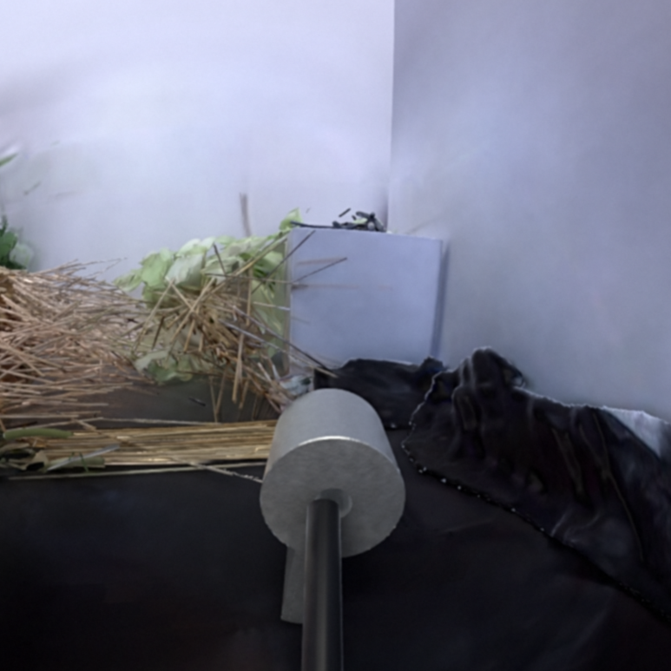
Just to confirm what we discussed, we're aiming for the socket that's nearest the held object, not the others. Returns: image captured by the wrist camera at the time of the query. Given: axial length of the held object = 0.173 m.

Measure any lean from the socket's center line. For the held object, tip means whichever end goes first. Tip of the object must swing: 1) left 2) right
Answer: 1
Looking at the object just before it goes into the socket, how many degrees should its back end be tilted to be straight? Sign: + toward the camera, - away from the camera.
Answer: +20°
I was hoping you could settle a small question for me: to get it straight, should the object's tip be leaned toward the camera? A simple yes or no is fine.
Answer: No
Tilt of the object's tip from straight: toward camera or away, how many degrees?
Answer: Toward, 20°
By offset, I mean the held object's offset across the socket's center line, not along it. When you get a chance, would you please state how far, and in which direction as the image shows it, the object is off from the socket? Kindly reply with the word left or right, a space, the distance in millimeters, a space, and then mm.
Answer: left 3.8 mm
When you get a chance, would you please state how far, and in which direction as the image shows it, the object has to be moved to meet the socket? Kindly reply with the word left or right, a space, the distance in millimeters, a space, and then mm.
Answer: right 3.8 mm
